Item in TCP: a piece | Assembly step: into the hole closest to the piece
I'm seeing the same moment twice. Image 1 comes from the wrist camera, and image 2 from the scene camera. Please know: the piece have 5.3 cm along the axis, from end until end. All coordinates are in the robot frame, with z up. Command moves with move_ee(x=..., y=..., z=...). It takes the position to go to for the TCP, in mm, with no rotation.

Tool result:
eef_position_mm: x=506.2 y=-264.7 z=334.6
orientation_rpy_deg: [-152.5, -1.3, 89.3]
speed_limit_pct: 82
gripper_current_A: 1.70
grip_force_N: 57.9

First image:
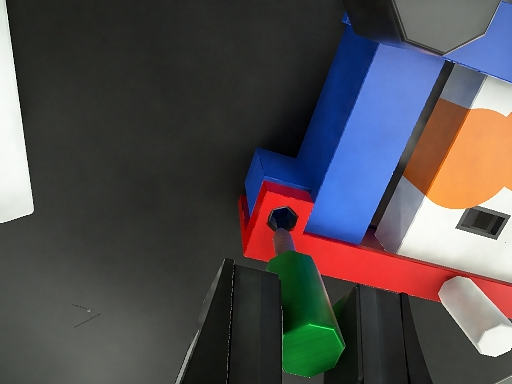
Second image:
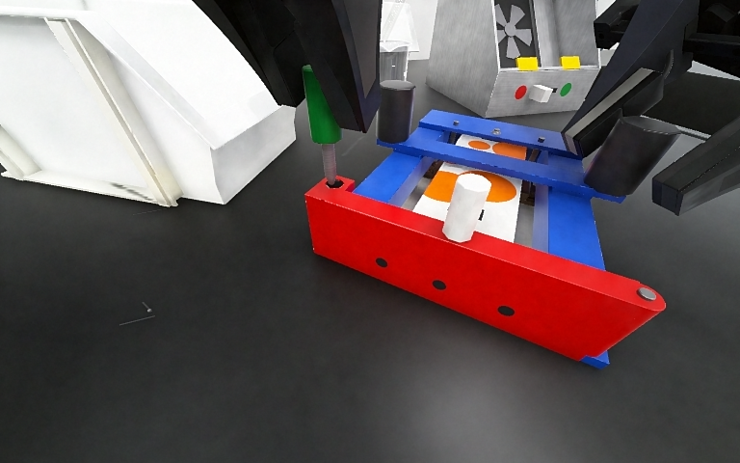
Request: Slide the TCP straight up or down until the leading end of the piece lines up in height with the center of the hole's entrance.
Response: move_ee(x=506.2, y=-264.7, z=332.9)
